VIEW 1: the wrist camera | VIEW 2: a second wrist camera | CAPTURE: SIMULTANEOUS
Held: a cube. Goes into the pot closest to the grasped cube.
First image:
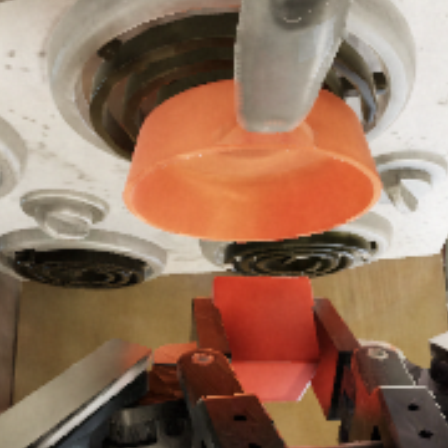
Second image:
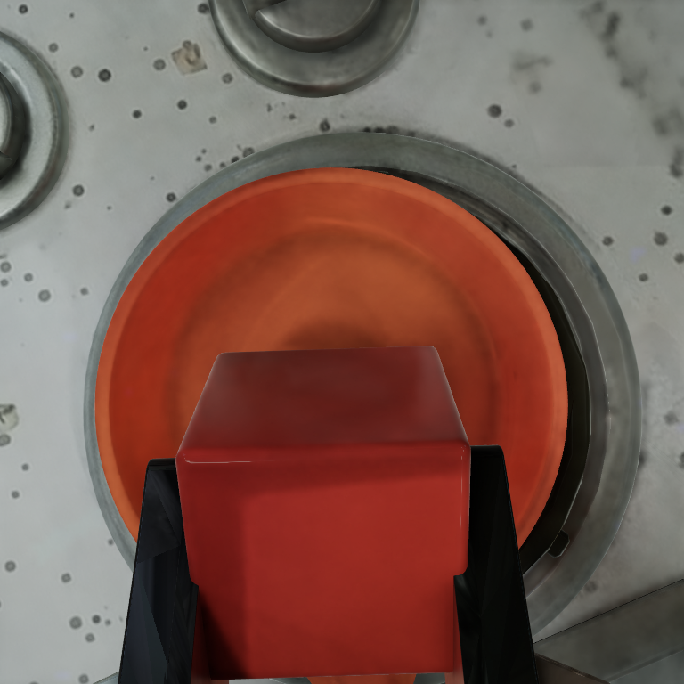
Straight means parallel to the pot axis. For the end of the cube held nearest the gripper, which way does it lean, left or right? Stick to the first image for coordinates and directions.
right
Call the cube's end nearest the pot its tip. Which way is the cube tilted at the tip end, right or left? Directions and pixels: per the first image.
Left
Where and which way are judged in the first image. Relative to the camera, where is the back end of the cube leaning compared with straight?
Toward the camera
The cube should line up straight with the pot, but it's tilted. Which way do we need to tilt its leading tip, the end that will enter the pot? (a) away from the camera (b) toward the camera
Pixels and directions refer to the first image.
b
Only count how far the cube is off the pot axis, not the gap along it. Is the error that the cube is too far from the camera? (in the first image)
No
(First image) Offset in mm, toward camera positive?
3.6 mm
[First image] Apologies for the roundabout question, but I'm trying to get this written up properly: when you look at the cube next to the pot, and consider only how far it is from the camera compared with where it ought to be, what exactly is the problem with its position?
It's too close to the camera
